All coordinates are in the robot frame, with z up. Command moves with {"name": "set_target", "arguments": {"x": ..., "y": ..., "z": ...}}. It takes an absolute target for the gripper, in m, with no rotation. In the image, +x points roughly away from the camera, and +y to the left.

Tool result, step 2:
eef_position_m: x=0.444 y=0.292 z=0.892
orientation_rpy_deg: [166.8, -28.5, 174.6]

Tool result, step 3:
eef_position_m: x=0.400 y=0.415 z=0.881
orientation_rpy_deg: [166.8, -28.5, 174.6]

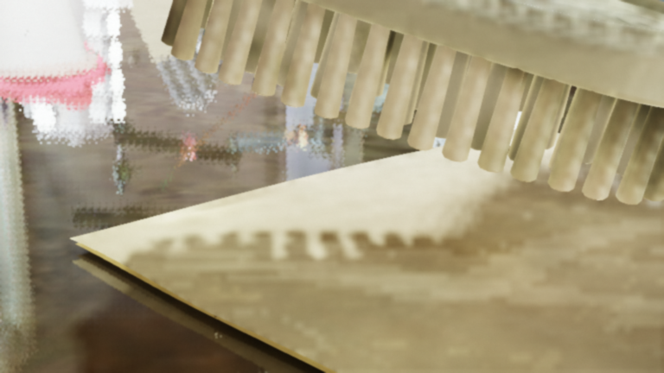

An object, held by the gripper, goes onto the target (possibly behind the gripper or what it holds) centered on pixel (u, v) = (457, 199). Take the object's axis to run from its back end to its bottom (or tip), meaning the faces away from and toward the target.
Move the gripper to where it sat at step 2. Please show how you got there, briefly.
Now at x=0.400 y=0.415 z=0.881
Move by x=0.044 y=-0.123 z=0.011
x: 0.400 + 0.044 = 0.444
y: 0.415 - 0.123 = 0.292
z: 0.881 + 0.011 = 0.892
Answer: {"name": "set_target", "arguments": {"x": 0.444, "y": 0.292, "z": 0.892}}
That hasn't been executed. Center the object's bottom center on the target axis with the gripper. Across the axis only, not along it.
{"name": "set_target", "arguments": {"x": 0.419, "y": 0.403, "z": 0.881}}
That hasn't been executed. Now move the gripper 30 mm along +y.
{"name": "set_target", "arguments": {"x": 0.400, "y": 0.445, "z": 0.881}}
